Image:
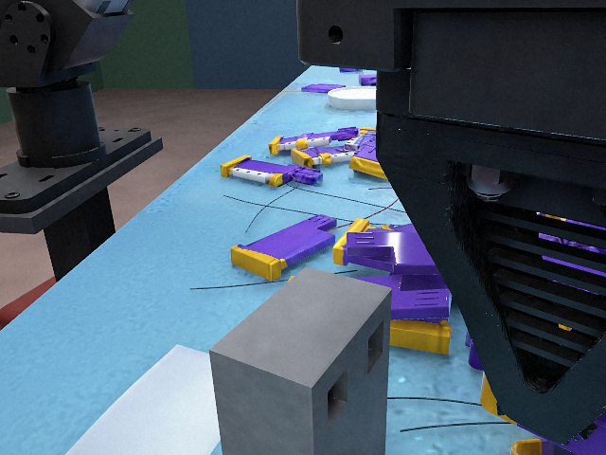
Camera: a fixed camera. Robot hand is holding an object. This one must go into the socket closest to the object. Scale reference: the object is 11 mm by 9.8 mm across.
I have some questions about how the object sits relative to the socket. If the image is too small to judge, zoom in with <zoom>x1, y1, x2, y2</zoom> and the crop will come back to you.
<zoom>266, 115, 606, 455</zoom>
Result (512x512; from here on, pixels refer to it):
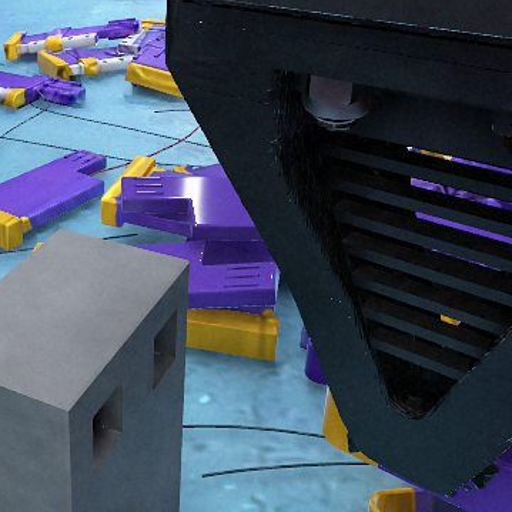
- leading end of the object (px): (327, 396)
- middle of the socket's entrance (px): (165, 348)
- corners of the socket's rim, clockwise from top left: (177, 307), (175, 358), (153, 390), (154, 337)
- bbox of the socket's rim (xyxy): [153, 307, 177, 390]
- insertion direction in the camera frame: [-0.86, -0.18, 0.47]
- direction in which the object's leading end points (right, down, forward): [-0.76, -0.26, 0.60]
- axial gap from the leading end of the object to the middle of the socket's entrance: 31.0 mm
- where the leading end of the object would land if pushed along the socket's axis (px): (159, 344)
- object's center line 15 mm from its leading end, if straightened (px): (422, 425)

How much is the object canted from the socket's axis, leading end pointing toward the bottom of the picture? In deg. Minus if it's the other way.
-7

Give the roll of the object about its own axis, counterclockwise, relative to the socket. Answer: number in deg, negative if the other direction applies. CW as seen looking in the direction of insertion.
0

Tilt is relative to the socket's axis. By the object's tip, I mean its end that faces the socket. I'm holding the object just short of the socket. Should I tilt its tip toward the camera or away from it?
Toward the camera.

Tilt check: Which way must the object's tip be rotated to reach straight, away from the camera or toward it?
The tip must be rotated 8° toward the camera.

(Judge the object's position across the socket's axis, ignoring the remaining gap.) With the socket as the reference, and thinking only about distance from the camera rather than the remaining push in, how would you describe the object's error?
Closer to the camera than the target
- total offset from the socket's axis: 4.2 mm
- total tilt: 11°
